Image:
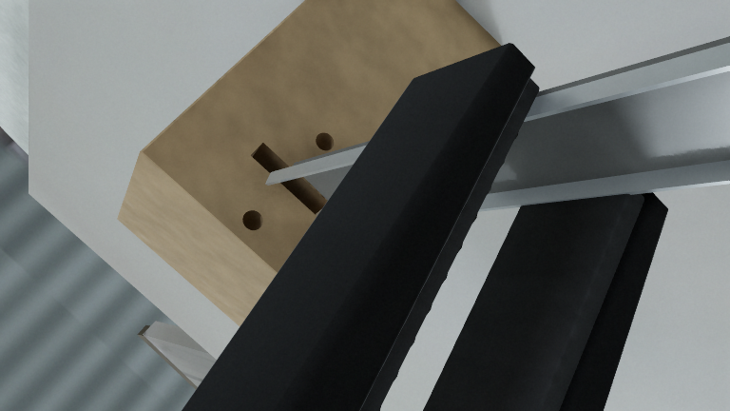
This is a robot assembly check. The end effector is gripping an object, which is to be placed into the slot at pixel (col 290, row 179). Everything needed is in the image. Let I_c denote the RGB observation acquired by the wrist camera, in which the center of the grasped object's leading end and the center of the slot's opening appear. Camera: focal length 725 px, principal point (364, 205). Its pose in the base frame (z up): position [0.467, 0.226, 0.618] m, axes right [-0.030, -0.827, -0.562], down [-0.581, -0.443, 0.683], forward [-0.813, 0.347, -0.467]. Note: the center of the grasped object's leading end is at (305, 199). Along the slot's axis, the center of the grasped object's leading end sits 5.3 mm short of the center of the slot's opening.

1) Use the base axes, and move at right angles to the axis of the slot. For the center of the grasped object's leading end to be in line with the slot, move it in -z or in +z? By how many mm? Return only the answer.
-z, 3.5 mm

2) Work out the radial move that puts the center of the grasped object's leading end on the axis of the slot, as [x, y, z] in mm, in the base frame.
[2.6, 4.5, -3.5]

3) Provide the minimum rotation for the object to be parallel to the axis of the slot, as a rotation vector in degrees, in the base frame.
[1, 2, 14]

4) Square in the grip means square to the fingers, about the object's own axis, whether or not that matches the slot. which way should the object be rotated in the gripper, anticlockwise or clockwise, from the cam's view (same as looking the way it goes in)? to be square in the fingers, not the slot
clockwise

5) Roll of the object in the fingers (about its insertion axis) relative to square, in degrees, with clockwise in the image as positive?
-6°

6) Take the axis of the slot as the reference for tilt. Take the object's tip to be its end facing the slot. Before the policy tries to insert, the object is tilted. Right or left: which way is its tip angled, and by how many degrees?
Left, 10 degrees

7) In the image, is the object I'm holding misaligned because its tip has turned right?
No

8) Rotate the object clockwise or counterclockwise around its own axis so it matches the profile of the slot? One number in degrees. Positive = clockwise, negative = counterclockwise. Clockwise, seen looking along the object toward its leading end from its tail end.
17

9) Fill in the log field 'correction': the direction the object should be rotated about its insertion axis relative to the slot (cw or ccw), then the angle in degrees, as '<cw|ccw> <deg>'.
cw 17

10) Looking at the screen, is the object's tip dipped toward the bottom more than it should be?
No

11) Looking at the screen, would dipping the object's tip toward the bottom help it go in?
Yes

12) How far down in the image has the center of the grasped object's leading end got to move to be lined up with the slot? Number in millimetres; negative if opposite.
-6.0

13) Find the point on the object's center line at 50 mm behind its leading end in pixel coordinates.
(452, 170)

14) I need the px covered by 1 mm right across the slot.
4.3

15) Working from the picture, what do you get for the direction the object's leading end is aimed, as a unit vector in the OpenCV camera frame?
[-0.54, 0.08, 0.84]

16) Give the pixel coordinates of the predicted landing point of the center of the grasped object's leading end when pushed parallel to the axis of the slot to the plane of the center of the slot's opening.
(297, 205)
